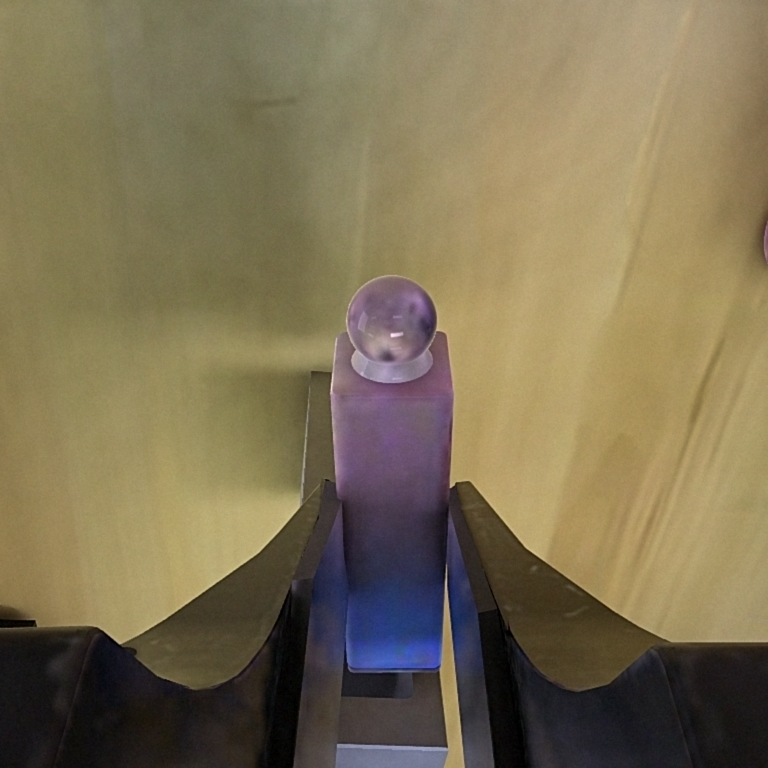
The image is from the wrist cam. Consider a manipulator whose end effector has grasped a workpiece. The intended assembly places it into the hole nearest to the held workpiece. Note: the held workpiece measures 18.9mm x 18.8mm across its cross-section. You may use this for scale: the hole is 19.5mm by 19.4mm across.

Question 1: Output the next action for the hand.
Tilt the workpiece's rear end 7° to the right, pivoting on its leading end. Twist it 2° anticlockwise, as seen from its rear end. Shift the workpiece 5.0 mm to the left. Then push it straight in.

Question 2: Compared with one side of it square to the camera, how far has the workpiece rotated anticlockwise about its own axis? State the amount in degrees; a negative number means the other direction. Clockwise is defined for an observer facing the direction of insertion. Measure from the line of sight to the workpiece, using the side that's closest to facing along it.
0
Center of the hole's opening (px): (366, 657)
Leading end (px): (394, 634)
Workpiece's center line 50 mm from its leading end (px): (392, 449)
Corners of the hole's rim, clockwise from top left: (321, 618), (408, 622), (414, 699), (319, 695)
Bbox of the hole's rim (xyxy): [319, 618, 414, 699]
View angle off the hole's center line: 37°
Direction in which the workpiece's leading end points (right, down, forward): [0.01, 0.82, 0.58]
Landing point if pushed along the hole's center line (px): (388, 662)
